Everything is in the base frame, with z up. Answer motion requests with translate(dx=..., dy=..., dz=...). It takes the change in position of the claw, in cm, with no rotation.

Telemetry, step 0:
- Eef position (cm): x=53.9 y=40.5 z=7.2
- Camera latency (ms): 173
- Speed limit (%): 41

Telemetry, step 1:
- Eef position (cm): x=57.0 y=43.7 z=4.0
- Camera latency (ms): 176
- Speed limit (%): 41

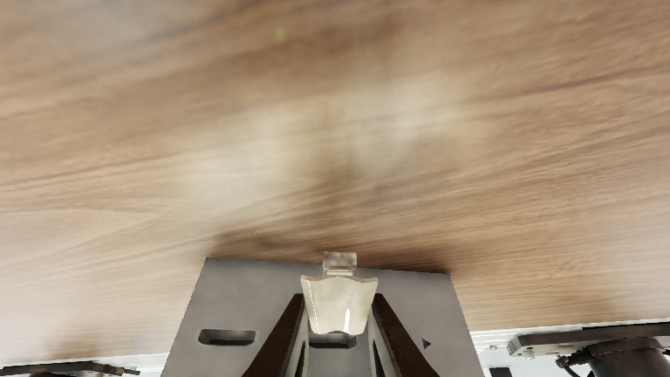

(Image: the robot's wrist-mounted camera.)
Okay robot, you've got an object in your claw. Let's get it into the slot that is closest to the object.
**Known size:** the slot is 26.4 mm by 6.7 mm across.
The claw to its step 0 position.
translate(dx=-3.1, dy=-3.2, dz=3.2)
